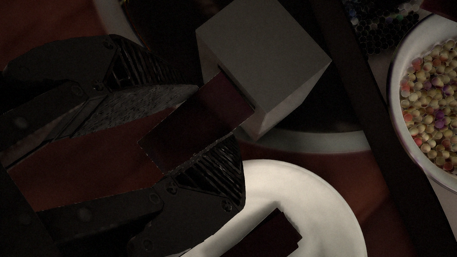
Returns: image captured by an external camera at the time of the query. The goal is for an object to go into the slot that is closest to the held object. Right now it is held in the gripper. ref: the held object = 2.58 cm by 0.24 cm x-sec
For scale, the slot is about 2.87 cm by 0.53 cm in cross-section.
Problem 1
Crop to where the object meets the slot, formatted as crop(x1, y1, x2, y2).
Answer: crop(110, 20, 290, 200)
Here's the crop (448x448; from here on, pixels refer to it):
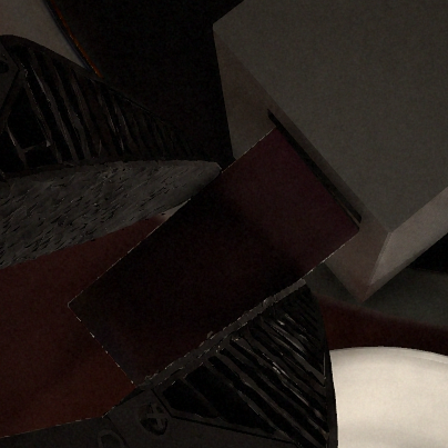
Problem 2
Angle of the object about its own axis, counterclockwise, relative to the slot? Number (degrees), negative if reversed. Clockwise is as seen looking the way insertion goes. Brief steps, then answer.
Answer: Across its leading end, its midline runs from (277, 125) to (361, 229)
Matched to the slot, that would run from (280, 126) to (360, 230)
So it's rolled about 14° clockwise
Answer: -14
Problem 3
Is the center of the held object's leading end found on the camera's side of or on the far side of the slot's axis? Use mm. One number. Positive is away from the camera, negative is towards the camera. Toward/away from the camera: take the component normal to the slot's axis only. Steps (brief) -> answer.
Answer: Leading end at (319, 178), slot at (314, 165)
Gap along the axis ≈ 1.7 mm
Pushed straight in, it lands at (326, 172)
Its miss has a component of 5.7 px towards the camera
Scale that way ≈ 1.06 px/mm
Offset = 5.7 / 1.06 = 5.4 mm
Answer: -5.4
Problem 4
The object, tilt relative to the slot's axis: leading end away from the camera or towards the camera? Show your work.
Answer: If it were straight, the object would be seen about 79° from end-on
It's seen about 97° from end-on
Its back end leans 97 - 79 = 18° away from the camera, so its leading end points towards the camera
Answer: towards
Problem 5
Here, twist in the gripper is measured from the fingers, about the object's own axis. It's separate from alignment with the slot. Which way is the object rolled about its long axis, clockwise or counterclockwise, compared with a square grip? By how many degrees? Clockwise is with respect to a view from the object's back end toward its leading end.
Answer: 11° clockwise
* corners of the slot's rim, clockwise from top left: (267, 107), (362, 217), (360, 223), (267, 116)
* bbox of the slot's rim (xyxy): [267, 107, 362, 223]
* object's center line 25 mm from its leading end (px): (221, 258)
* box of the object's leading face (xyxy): [276, 125, 362, 230]
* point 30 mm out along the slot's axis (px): (195, 261)
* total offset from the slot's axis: 6.0 mm
